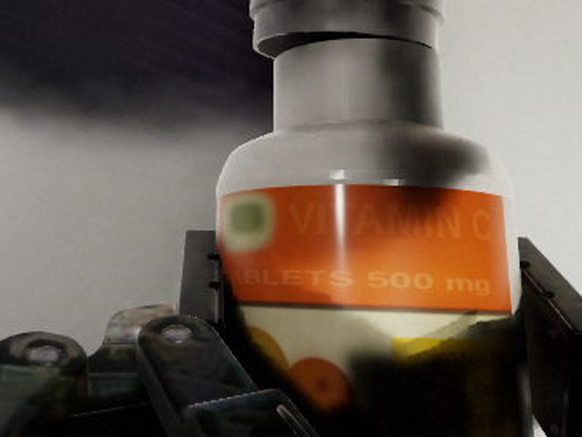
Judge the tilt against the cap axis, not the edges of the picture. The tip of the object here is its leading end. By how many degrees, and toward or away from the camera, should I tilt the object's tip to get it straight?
5 degrees, toward the camera.

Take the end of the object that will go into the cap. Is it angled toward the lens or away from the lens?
Away from the lens

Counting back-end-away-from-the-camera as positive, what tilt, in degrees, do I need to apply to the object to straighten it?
5 degrees

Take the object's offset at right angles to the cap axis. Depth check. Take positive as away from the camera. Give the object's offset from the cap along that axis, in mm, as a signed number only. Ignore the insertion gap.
-3

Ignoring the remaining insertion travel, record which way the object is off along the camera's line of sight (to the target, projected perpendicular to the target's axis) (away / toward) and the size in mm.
Toward, 3 mm

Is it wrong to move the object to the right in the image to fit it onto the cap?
Yes

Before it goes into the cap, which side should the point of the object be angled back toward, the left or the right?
It should be angled back toward the right.

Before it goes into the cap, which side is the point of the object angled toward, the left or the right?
It's angled toward the left.
